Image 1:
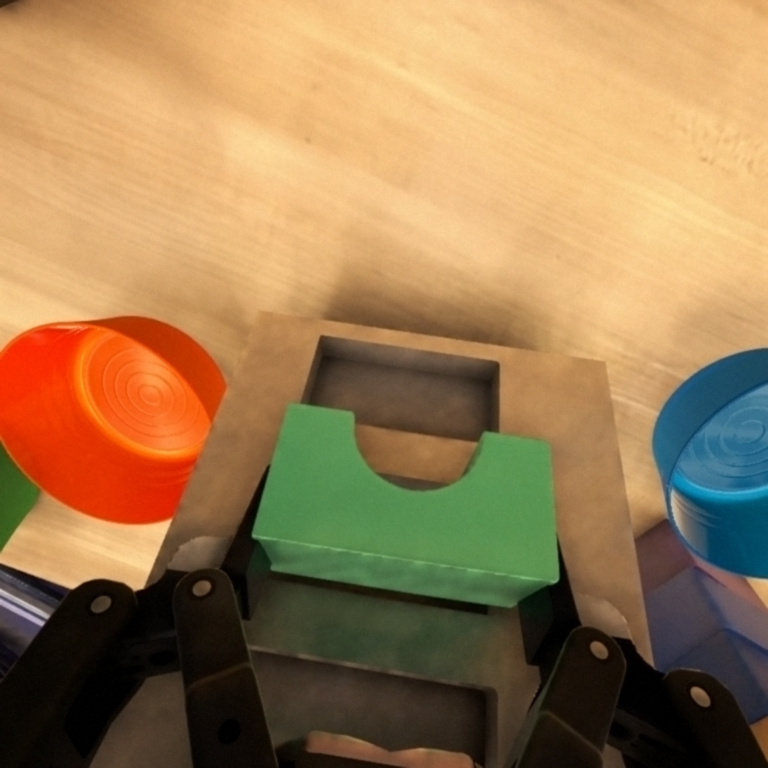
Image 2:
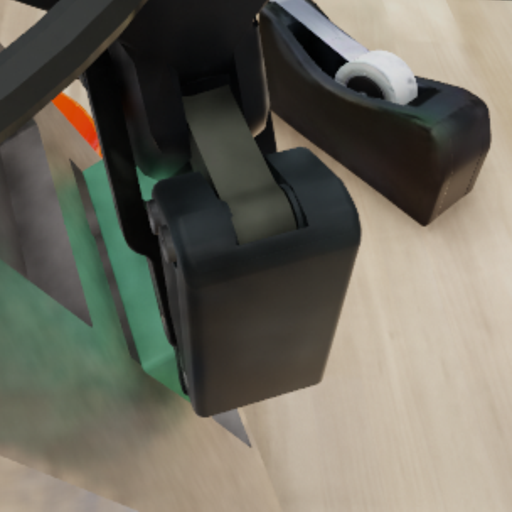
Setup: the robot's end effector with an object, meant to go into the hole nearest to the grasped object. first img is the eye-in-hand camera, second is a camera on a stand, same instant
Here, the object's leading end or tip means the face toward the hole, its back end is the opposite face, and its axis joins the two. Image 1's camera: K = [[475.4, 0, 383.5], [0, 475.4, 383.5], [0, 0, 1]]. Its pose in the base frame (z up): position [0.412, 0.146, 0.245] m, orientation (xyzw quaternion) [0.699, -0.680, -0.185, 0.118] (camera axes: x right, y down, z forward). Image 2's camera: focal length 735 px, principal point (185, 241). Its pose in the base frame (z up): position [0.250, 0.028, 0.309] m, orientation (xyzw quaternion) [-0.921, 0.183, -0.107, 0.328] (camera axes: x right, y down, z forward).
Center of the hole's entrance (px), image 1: (382, 530)
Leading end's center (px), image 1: (398, 527)
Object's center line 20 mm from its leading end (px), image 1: (404, 507)
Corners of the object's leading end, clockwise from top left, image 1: (299, 457), (512, 488), (514, 609), (270, 572)
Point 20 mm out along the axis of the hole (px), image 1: (385, 508)
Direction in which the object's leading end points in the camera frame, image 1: [-0.06, 0.55, 0.83]
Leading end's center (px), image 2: (138, 287)
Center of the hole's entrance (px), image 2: (127, 275)
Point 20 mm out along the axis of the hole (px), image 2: (182, 245)
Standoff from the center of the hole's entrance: 2 mm
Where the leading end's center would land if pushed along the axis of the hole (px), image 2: (133, 290)
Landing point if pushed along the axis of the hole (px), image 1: (398, 529)

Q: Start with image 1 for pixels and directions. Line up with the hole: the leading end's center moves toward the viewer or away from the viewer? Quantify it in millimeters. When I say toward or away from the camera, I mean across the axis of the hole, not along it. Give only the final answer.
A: 2 mm toward

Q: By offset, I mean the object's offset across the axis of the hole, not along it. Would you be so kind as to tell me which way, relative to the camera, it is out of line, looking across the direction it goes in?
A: Away from the camera

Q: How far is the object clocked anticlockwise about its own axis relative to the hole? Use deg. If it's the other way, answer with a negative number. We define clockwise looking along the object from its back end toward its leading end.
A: +1

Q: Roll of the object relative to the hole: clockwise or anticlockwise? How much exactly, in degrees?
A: 1° anticlockwise

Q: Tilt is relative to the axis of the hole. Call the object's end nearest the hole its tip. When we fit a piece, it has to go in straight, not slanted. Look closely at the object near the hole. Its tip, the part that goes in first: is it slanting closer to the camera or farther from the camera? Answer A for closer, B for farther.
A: B

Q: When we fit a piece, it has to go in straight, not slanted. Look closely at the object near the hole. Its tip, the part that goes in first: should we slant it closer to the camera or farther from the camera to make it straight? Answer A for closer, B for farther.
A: A
